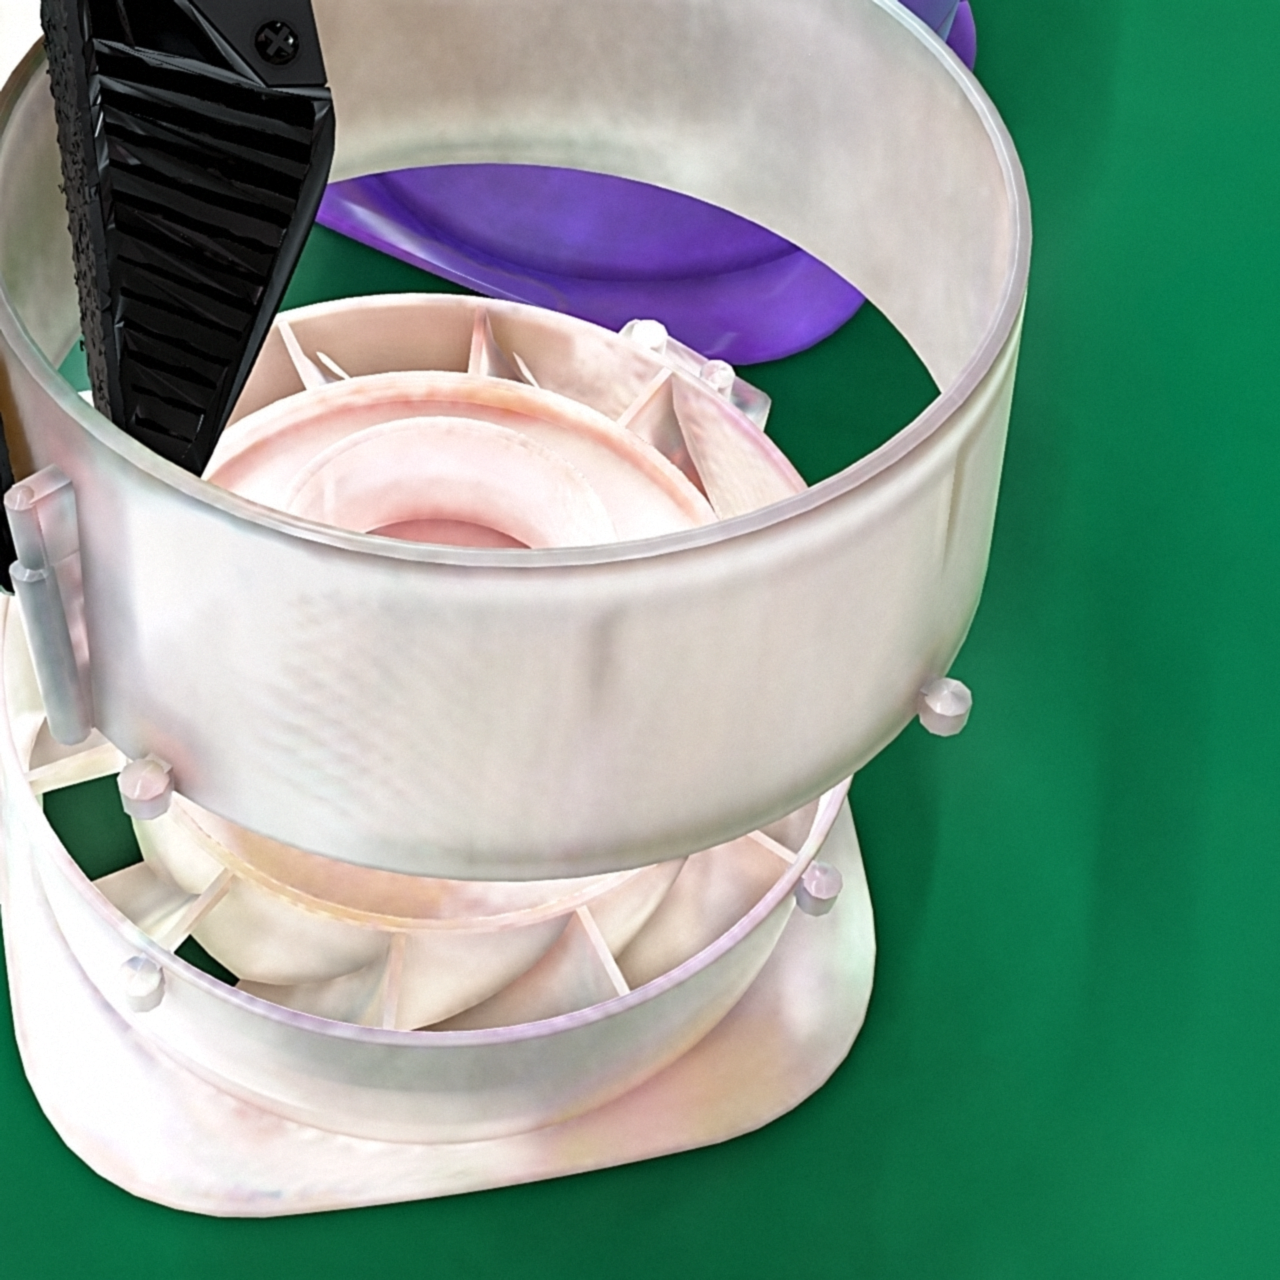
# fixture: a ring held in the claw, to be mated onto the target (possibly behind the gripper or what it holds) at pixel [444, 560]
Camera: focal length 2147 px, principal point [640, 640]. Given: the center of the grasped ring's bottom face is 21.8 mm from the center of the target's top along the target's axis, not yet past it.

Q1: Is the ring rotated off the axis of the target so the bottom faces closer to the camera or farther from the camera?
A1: closer
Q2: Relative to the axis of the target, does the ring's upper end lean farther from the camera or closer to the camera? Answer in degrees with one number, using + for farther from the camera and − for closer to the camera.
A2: +7.4
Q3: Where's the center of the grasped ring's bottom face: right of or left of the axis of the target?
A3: right
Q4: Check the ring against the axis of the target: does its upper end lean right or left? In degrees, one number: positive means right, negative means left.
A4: -3.1
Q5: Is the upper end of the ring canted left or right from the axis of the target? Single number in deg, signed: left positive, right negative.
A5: +3.1
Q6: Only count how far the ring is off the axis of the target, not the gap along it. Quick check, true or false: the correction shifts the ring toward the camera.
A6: True
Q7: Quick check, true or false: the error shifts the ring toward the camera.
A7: False
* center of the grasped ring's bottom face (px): [503, 468]
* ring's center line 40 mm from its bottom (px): [509, 229]
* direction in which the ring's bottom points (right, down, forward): [-0.07, 0.62, 0.78]
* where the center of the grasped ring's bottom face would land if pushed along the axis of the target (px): [493, 560]
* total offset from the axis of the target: 0.0068 m
